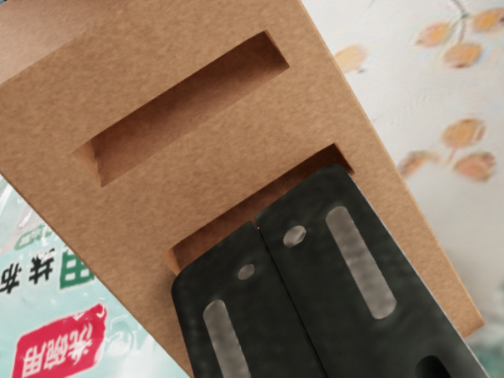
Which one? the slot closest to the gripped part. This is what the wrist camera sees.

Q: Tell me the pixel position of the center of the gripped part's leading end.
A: [264, 232]
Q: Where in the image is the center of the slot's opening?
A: [259, 213]
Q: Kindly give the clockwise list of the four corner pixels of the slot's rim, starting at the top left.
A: [158, 255], [335, 140], [355, 173], [184, 285]
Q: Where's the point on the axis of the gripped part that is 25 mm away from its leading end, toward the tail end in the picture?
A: [288, 283]
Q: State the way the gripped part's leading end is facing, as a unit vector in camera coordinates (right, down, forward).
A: [-0.33, -0.39, 0.86]
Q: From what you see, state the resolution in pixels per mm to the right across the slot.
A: 3.4
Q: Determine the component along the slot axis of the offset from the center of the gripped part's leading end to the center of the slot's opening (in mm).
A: 6.0
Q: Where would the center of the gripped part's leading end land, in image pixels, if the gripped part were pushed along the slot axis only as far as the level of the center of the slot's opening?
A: [258, 220]
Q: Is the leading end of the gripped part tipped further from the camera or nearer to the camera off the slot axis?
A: Further
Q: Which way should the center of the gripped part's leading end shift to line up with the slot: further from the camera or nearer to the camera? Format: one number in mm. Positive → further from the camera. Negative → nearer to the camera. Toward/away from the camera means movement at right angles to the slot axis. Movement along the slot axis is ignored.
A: -2.3
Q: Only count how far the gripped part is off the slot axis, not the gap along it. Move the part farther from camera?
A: No
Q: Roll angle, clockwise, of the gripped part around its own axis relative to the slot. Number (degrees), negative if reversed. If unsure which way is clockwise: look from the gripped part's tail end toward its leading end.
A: -4
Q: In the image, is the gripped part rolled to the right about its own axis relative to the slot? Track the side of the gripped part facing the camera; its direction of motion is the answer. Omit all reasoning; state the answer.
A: No
